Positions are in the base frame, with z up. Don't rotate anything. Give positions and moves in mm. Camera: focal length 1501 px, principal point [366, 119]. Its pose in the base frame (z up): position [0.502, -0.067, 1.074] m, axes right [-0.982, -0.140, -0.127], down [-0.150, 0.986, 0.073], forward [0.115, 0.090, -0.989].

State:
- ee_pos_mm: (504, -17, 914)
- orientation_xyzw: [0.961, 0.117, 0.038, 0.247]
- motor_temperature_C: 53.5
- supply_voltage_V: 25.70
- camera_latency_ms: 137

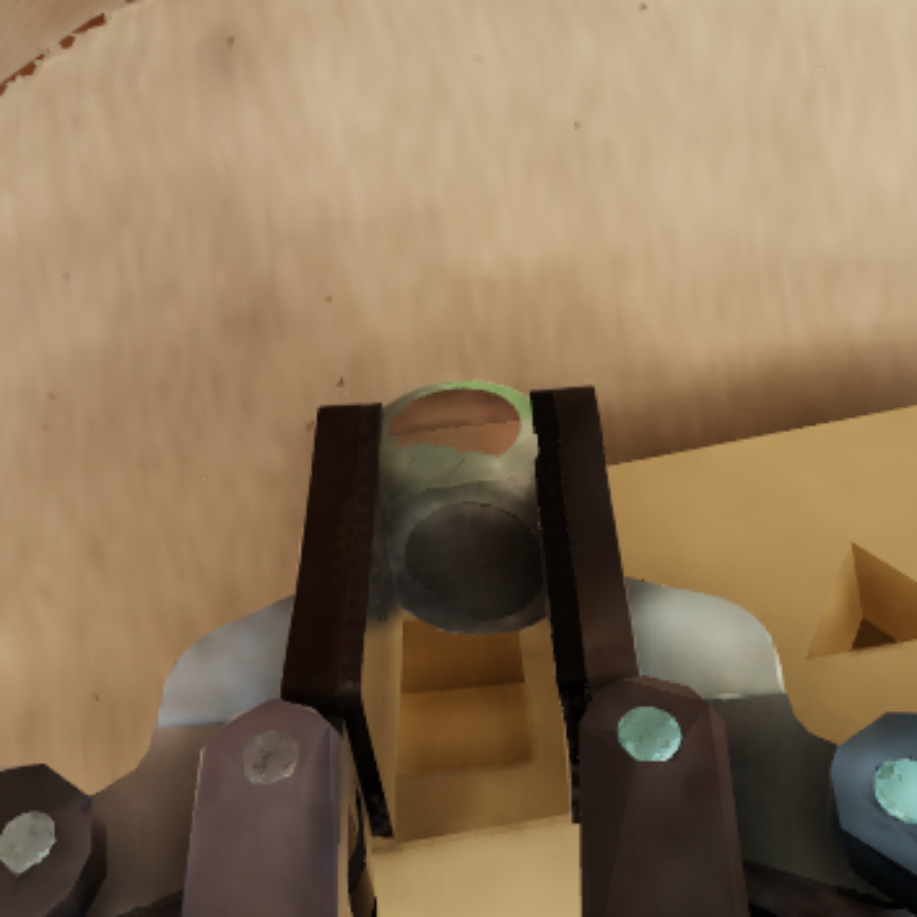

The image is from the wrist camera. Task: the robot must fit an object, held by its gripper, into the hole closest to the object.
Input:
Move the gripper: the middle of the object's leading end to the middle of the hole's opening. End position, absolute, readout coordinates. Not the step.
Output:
(509, -1, 909)
